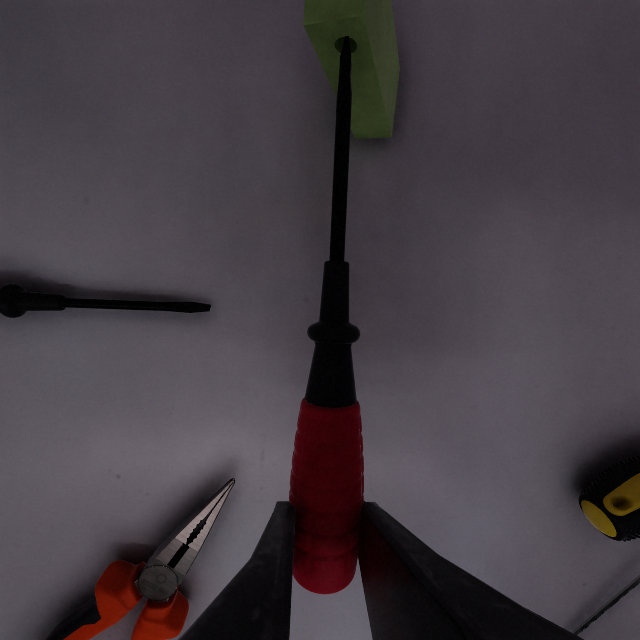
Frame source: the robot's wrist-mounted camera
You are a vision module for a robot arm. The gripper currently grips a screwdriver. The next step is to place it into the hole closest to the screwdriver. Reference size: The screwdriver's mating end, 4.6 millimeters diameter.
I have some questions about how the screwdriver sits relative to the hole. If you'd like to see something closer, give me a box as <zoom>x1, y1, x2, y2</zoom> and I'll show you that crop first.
<zoom>260, 0, 450, 190</zoom>
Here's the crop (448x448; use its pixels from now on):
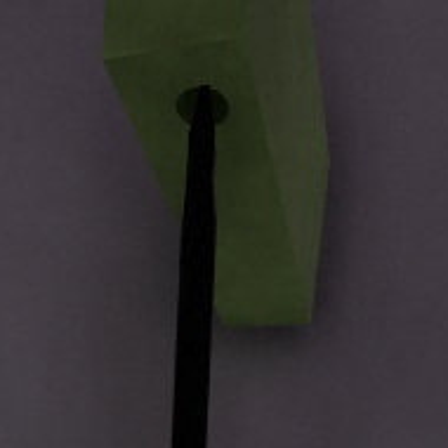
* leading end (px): (205, 88)
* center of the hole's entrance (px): (202, 108)
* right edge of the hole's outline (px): (229, 110)
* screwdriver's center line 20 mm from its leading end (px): (197, 253)
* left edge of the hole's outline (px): (175, 105)
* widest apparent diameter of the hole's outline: 53 px
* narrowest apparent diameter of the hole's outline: 40 px
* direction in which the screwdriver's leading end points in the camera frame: [0.04, -1.00, -0.05]
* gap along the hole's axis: 2.5 mm
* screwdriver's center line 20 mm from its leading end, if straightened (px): (187, 255)
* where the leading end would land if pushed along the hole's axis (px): (207, 66)
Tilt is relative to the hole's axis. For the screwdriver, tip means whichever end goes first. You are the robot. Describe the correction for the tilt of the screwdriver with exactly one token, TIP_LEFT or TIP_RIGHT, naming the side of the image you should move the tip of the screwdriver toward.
TIP_RIGHT
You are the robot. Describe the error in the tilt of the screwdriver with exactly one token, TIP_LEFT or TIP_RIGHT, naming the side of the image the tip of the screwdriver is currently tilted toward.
TIP_LEFT
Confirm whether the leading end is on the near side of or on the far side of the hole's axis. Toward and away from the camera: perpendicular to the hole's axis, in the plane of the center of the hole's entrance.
near side
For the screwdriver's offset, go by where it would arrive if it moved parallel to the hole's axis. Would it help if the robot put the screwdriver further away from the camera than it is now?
Yes
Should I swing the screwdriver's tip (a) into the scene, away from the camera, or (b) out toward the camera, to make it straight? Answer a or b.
b
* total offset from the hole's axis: 6.9 mm
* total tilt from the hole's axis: 4°
